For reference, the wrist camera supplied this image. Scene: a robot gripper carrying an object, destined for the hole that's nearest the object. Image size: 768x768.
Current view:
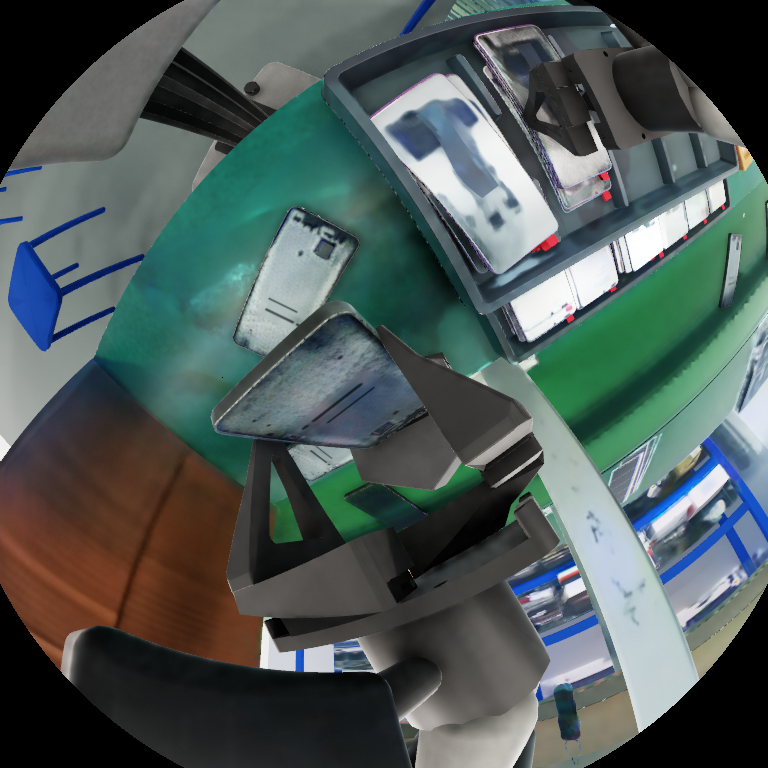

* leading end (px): (402, 421)
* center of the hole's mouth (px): (401, 421)
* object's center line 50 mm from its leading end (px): (380, 413)
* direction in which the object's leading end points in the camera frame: [0.37, 0.23, 0.90]
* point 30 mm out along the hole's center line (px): (388, 416)
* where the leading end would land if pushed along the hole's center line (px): (403, 422)
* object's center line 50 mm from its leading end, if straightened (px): (378, 413)
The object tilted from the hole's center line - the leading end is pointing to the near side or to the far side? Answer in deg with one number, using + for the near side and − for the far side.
-1
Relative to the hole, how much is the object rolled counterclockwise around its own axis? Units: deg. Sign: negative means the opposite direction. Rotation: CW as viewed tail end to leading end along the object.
+8
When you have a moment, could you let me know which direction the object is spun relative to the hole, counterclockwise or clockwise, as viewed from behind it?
Counterclockwise
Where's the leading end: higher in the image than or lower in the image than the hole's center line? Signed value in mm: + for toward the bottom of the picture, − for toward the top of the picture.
0.0
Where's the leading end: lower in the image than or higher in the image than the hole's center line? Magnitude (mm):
0.0 mm
